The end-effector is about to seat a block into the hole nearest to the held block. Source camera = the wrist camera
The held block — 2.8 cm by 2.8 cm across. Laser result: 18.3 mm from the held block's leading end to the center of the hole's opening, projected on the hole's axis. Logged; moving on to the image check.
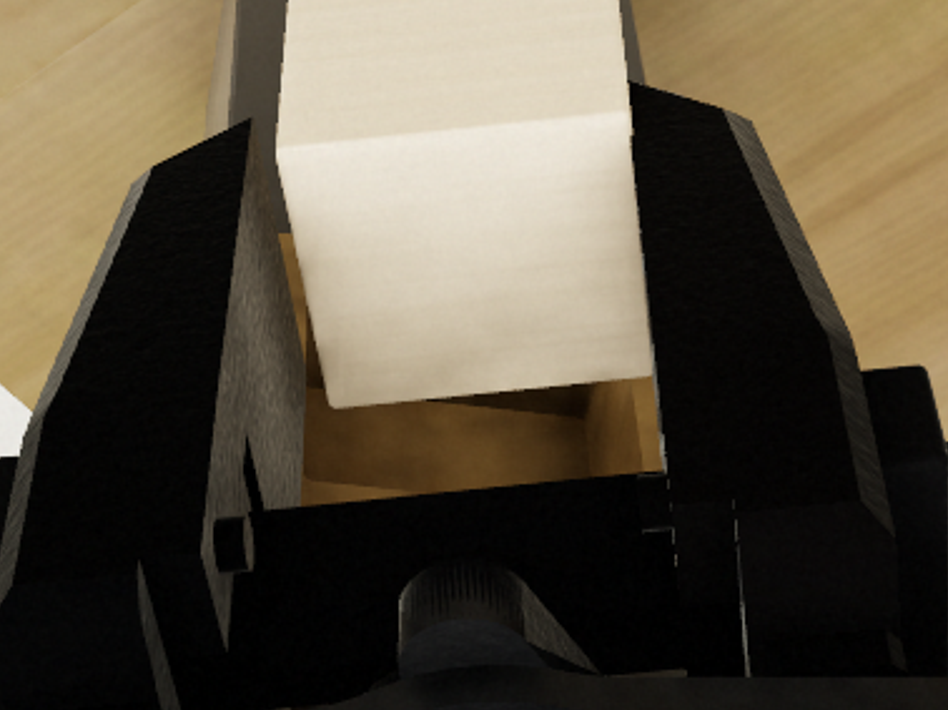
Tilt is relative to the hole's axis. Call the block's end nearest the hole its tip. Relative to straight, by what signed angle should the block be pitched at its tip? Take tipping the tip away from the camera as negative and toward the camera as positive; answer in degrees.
+5°
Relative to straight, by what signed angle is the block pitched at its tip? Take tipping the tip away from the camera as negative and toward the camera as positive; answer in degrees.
-5°
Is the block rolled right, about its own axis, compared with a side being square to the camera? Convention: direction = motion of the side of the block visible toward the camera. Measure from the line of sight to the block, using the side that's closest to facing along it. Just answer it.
no
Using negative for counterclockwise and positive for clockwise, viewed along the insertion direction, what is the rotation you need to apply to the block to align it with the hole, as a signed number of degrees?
-2°
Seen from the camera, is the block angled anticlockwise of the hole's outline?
No
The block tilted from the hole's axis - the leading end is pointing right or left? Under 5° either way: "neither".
right
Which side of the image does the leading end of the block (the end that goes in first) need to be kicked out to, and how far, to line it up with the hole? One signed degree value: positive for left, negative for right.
17°
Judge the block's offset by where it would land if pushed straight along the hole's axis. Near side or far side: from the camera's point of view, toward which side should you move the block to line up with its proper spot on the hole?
Far side
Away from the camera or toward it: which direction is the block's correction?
Away from the camera.
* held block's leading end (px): (490, 288)
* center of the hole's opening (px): (471, 382)
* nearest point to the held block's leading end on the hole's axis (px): (509, 233)
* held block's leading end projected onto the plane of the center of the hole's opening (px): (452, 440)
